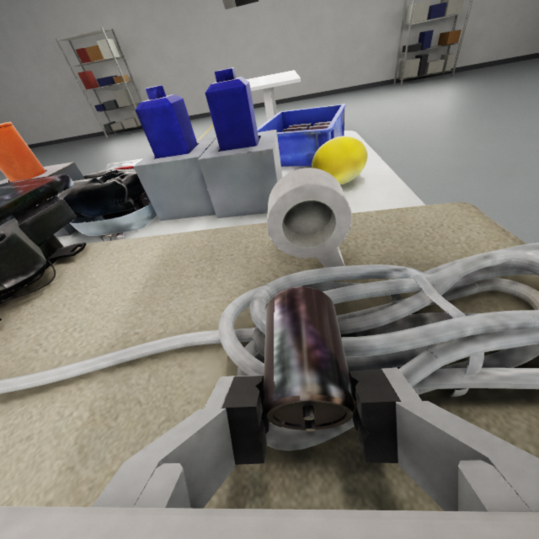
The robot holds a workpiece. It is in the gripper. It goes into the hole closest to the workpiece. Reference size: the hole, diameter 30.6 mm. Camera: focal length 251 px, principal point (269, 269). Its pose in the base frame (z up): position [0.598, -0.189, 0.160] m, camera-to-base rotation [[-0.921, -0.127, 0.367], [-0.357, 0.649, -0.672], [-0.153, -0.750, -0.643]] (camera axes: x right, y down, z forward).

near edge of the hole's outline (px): (306, 200)
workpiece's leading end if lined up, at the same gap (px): (322, 301)

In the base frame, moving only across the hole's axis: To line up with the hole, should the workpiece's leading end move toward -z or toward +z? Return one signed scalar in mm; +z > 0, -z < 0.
+2.8

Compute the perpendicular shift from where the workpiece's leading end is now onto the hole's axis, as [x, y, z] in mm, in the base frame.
[-8.6, -3.1, 2.8]
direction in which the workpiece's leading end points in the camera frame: [0.02, -0.67, 0.74]
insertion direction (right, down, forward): [0.03, -0.65, 0.76]
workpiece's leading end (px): (299, 307)

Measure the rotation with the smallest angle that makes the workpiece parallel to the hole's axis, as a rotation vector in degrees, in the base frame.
[1, 0, 0]

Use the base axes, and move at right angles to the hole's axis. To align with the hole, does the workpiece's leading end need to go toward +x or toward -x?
-x

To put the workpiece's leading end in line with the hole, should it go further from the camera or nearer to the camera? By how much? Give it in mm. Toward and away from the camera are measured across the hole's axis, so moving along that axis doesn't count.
2.5 mm nearer

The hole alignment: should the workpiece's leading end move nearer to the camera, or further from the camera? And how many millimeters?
2.5 mm nearer
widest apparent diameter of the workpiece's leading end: 66 px
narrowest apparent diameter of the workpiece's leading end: 42 px

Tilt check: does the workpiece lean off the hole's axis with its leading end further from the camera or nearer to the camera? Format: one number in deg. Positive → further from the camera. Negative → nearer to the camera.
-1.5

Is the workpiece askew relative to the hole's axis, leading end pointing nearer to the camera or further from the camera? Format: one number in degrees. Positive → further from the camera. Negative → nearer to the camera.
-1.5
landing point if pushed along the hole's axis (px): (293, 231)
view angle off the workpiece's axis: 51.1°
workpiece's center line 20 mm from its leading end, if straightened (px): (303, 351)
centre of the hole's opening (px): (308, 225)
